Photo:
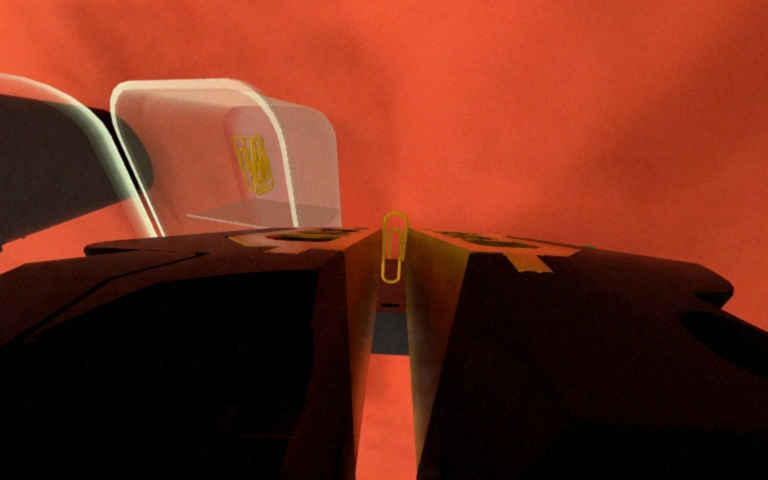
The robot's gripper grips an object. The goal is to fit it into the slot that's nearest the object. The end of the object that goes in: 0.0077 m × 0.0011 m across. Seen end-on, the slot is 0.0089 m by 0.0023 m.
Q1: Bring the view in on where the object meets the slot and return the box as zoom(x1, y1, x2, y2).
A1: zoom(310, 200, 450, 340)
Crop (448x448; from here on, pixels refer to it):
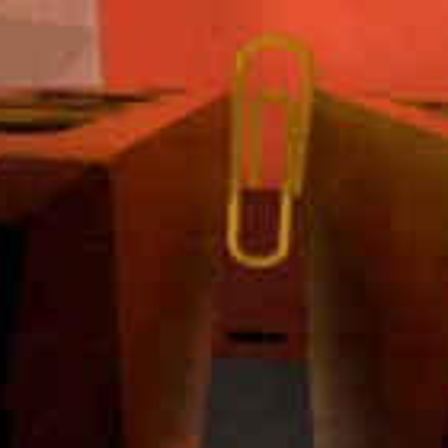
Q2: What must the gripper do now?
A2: Swing the object's rear end 10° farther from the camera, pivoting on its leading end. Move the object 4.5 mm farther from the camera. Then guide it straight in.
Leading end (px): (257, 265)
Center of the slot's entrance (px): (255, 337)
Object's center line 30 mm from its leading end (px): (266, 74)
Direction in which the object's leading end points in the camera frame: [-0.02, 0.80, 0.60]
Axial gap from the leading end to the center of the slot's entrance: 16.5 mm
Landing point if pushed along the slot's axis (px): (254, 359)
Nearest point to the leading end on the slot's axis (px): (258, 245)
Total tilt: 10°
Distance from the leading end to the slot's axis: 4.5 mm
